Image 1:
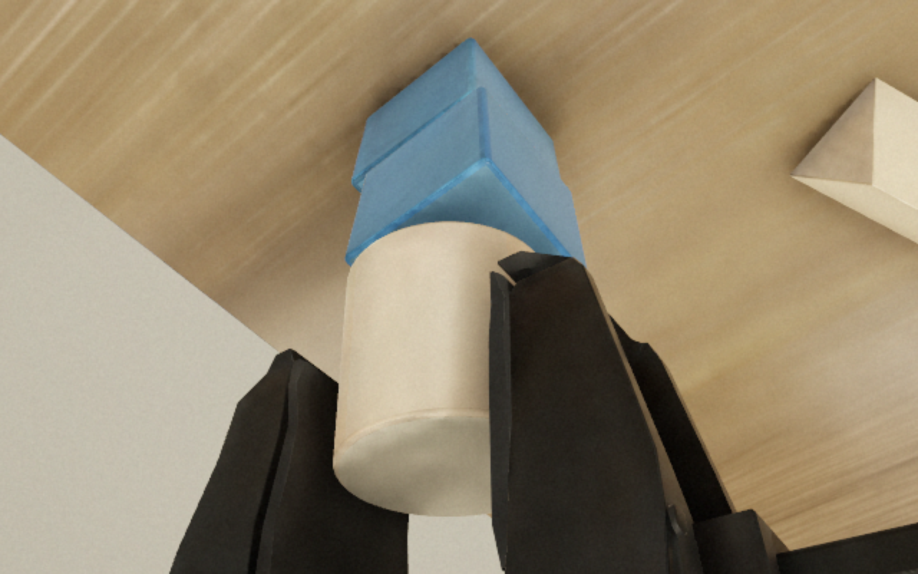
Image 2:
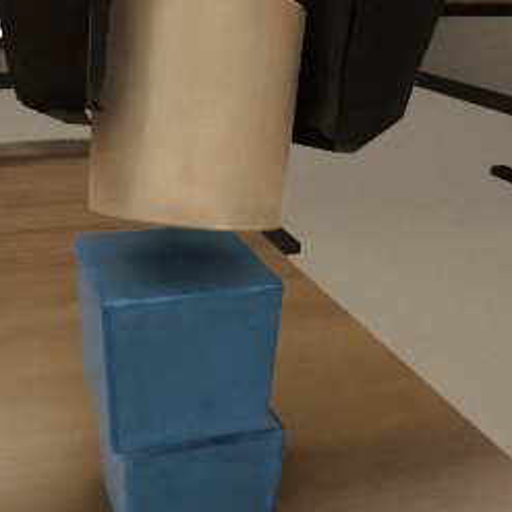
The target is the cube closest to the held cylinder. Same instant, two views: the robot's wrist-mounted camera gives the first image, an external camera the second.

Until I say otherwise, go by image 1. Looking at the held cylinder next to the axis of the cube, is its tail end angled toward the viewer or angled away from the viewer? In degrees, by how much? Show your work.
Leading end at (447, 288)
20 mm back along its center line: (450, 408)
If it were straight, that would be at (443, 384)
The difference has a component of 27.4 px away from the viewer
At about 5.57 px/mm, that's 27.4 / 5.57 = 4.9 mm
Its tail end leans asin(4.9 / 20) = 14° that way, so its leading end points toward the viewer
Final answer: away, 14°

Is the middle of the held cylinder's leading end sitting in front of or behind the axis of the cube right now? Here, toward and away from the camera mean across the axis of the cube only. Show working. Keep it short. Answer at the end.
Image 1: leading end at (447, 288), cube at (468, 271)
Image 2: leading end at (184, 218), cube at (172, 257)
Let g be the gap along the axis, d the offset away from image 1's camera, and s the offset to the right in image 1
s ≈ -3.0 mm
In image 1 it looks 2.5 mm out along the axis: 0.58 g + 0.81 d + 0.02 s = 2.5
In image 2 it looks 5.8 mm out along the axis: 0.92 g + 0.35 d + 0.15 s = 5.8
Solving: g = 7.7 mm, d = -2.3 mm
Final answer: in front

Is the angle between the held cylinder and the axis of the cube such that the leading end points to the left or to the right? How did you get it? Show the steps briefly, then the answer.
Leading end at (447, 288)
20 mm back along its center line: (450, 408)
If it were straight, that would be at (443, 384)
The difference has a component of 7.2 px to the right
At about 7.82 px/mm, that's 7.2 / 7.82 = 0.9 mm
Its tail end leans asin(0.9 / 20) = 3° that way, so its leading end points to the left
Final answer: left
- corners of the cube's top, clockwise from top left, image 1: (338, 259), (487, 155), (595, 283), (452, 365)
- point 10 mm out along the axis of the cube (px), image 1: (467, 311)
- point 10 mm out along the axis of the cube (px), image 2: (173, 196)
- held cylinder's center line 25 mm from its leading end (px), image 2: (199, 36)
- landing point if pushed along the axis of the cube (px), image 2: (183, 265)
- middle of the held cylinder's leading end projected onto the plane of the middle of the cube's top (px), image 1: (449, 258)

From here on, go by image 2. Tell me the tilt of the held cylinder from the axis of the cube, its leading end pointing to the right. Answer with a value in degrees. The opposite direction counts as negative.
-3

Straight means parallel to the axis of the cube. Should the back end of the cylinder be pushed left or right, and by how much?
Left, 3°
